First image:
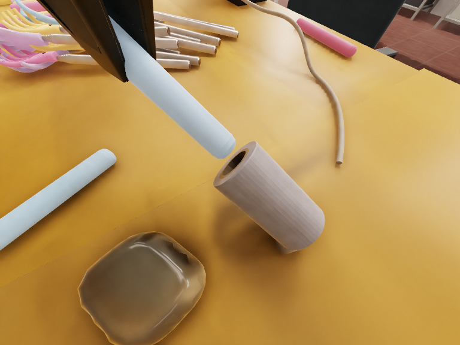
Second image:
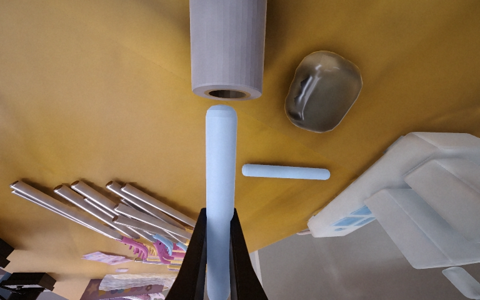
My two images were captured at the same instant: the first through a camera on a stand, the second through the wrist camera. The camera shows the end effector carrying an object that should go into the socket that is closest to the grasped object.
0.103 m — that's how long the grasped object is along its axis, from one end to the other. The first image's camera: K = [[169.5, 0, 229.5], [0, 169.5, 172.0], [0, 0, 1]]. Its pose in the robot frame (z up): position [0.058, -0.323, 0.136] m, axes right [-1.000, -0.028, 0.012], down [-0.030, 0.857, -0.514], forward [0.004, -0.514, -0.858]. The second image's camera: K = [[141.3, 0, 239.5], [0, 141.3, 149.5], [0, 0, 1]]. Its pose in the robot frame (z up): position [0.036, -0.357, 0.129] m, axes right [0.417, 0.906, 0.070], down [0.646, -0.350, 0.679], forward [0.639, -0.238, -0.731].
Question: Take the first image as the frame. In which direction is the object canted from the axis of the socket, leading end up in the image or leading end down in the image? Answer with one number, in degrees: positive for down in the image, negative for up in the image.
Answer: -1

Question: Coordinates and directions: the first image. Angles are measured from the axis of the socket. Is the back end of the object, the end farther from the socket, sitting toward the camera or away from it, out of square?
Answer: Away from it

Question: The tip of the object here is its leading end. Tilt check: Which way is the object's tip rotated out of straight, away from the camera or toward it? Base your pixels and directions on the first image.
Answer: The tip is rotated 2° toward the camera.

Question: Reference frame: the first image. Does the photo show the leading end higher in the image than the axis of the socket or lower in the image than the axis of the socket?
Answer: Higher

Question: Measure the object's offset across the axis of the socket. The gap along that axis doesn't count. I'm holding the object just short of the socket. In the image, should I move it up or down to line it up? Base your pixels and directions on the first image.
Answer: down
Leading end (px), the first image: [230, 153]
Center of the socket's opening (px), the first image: [233, 163]
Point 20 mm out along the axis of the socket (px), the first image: [202, 133]
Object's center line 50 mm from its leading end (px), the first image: [141, 70]
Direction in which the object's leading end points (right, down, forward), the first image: [0.73, 0.65, 0.22]
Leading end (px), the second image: [222, 104]
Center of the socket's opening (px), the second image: [227, 94]
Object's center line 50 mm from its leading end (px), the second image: [220, 209]
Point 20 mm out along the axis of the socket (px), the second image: [227, 141]
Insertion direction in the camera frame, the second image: [0.03, -0.99, -0.16]
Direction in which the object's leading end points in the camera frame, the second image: [0.04, -0.98, -0.20]
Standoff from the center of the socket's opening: 4 mm
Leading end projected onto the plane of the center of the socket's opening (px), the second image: [222, 94]
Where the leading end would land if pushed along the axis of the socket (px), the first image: [236, 159]

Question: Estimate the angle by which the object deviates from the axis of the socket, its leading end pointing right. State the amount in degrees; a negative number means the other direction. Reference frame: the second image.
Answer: 1

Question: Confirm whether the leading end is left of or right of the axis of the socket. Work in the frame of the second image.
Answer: Left

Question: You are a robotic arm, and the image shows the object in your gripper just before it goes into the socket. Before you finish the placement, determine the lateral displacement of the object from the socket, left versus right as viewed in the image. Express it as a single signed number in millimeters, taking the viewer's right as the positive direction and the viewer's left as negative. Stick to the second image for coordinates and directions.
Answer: -2 mm

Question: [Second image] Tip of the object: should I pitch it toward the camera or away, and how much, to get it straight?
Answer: Away, 3°

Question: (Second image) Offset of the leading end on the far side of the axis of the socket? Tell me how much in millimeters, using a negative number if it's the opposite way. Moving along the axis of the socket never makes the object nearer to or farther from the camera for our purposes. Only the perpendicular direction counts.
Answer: -1
